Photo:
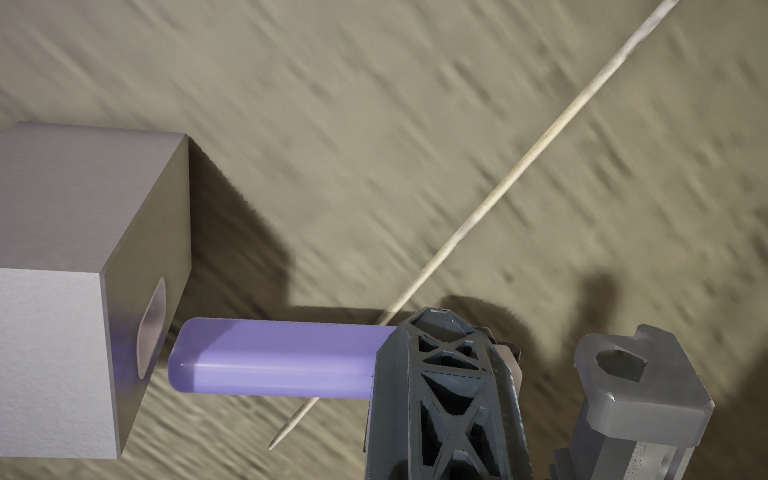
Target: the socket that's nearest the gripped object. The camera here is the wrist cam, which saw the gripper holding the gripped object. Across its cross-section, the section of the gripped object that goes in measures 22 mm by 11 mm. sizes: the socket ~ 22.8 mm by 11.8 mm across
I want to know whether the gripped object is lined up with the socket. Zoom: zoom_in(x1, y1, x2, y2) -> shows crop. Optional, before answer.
zoom_in(70, 110, 440, 480)
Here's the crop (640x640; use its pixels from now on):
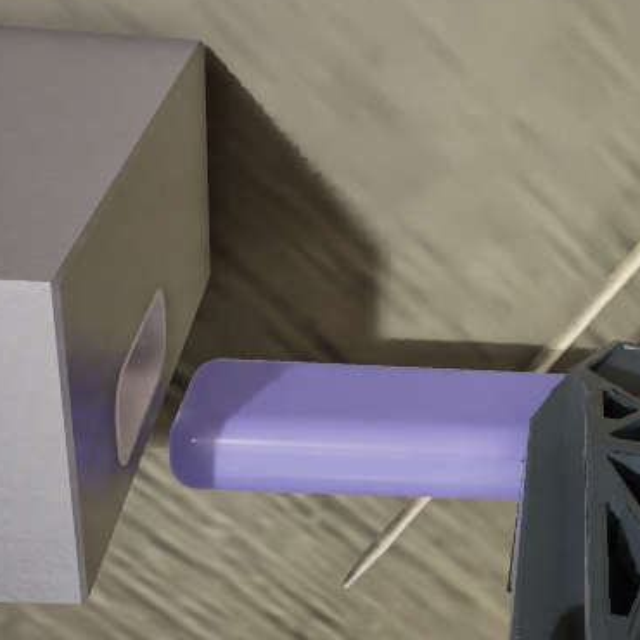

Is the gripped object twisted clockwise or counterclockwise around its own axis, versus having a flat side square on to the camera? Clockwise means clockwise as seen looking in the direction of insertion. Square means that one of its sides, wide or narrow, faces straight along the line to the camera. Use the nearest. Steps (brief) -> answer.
Across its leading end, its midline runs from (180, 390) to (180, 449)
Square to the camera, that would run from (183, 386) to (177, 454)
So it's rolled about 30° counterclockwise
Final answer: Counterclockwise

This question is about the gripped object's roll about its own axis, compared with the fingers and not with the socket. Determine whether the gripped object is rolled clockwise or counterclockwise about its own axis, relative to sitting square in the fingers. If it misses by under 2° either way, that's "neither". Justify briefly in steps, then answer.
Across its leading end, its midline runs from (180, 390) to (180, 449)
Square in the fingers, that would run from (179, 392) to (181, 447)
So it's rolled about 7° clockwise
Final answer: Clockwise

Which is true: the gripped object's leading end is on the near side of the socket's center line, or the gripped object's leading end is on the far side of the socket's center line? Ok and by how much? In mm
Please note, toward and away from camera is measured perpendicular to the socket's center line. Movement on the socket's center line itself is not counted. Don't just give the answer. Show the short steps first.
Leading end at (180, 420), socket at (142, 373)
Gap along the axis ≈ 2.7 mm
Pushed straight in, it lands at (159, 419)
Its miss has a component of 21.2 px to the far side
Scale that way ≈ 1.63 px/mm
Offset = 21.2 / 1.63 = 13.0 mm
Final answer: Far side, 13.0 mm

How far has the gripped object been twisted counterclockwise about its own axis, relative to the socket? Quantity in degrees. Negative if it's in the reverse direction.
-7

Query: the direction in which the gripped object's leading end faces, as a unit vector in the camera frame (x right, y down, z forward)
[-0.99, -0.06, -0.11]

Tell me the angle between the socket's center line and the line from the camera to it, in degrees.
78°

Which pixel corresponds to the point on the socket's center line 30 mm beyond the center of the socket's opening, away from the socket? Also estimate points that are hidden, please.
(384, 383)

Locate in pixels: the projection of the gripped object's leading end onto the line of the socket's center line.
(165, 374)
